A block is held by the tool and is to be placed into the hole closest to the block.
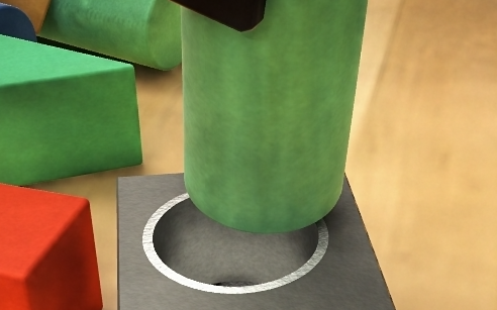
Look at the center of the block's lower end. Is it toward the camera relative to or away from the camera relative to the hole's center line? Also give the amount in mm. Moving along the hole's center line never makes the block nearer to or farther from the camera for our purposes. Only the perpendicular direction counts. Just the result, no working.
Away, 12.4 mm
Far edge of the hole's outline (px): (236, 188)
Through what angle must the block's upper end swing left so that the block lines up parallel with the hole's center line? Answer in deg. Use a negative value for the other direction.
2
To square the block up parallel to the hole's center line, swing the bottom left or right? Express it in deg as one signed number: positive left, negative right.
-2
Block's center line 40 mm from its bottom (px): (271, 38)
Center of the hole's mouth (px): (235, 234)
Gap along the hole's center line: 7.0 mm
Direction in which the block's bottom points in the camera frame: [-0.03, 0.70, 0.71]
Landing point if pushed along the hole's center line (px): (263, 204)
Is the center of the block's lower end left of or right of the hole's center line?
Right
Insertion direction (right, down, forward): [0.01, 0.80, 0.60]
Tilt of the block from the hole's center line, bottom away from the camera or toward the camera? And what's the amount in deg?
Away, 9°
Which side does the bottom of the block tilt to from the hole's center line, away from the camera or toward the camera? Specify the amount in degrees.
Away, 9°
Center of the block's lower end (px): (263, 180)
